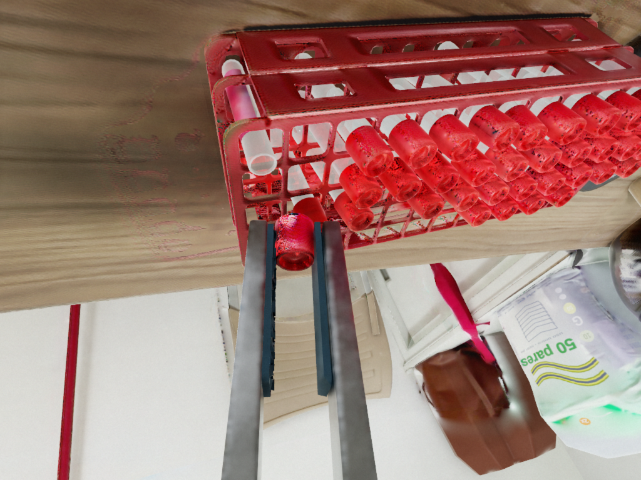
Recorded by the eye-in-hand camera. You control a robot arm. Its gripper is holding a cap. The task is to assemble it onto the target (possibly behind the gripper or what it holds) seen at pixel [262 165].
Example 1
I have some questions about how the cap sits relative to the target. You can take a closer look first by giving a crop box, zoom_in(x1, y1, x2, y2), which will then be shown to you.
zoom_in(170, 100, 360, 290)
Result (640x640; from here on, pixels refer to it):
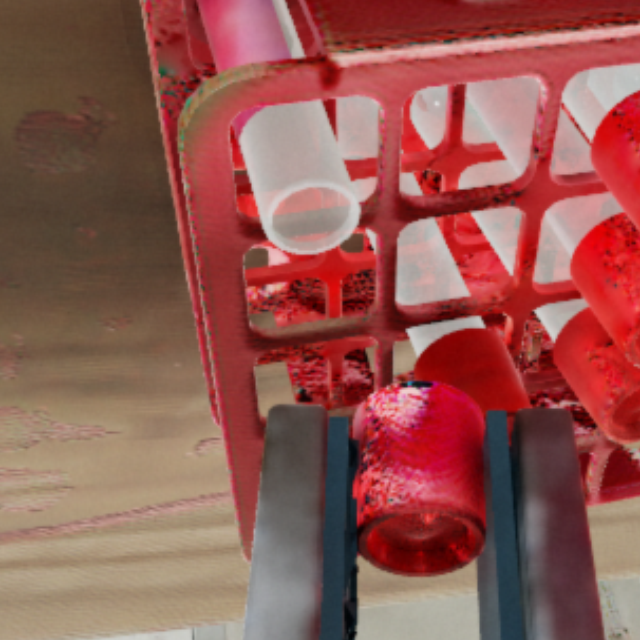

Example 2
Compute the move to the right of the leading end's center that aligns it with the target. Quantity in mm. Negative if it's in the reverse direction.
-4.2

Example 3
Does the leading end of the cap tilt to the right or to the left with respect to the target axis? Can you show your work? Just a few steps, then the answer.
Leading end at (418, 421)
10 mm back along its center line: (420, 494)
If it were straight, that would be at (443, 493)
The difference has a component of 22.3 px to the left
At about 9.42 px/mm, that's 22.3 / 9.42 = 2.4 mm
Its back end leans asin(2.4 / 10) = 14° that way, so its leading end points to the right
=> right

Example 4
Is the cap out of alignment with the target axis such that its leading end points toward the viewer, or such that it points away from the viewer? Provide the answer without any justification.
away

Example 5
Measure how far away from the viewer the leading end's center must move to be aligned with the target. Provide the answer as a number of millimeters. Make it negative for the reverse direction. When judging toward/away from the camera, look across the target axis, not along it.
-10.5

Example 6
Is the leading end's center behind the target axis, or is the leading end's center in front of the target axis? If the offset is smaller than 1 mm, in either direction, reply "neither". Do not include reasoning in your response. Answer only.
behind
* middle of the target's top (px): (312, 219)
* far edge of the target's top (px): (324, 253)
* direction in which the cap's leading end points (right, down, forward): [-0.06, -0.80, 0.60]
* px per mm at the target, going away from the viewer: 6.5
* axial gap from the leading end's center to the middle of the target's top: 24.3 mm
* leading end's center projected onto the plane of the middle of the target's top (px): (367, 270)
